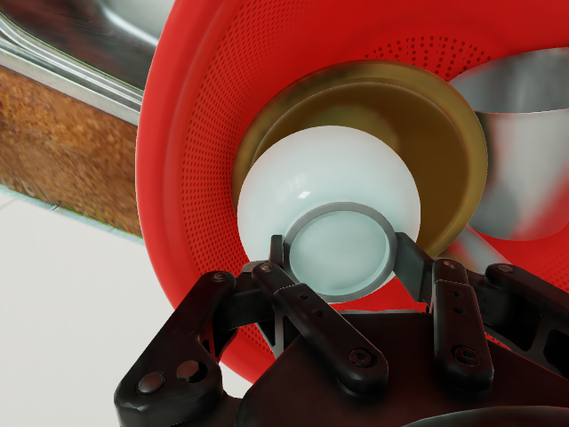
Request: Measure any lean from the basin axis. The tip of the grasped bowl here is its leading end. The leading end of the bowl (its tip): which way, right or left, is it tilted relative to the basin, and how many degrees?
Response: Left, 6°
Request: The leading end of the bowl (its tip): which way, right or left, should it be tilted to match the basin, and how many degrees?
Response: Right, 6°
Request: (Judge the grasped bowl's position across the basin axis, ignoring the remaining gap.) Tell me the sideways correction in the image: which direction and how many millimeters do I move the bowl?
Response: Right, 23.3 mm
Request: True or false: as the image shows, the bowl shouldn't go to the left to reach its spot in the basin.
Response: True
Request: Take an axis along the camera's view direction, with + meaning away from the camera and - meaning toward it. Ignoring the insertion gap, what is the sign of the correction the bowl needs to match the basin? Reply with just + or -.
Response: +
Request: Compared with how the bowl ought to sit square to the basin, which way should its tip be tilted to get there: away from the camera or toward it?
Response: Toward it
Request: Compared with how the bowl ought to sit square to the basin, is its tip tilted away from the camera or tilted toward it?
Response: Away from the camera
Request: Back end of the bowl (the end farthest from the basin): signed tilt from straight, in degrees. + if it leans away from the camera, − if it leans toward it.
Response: -7°
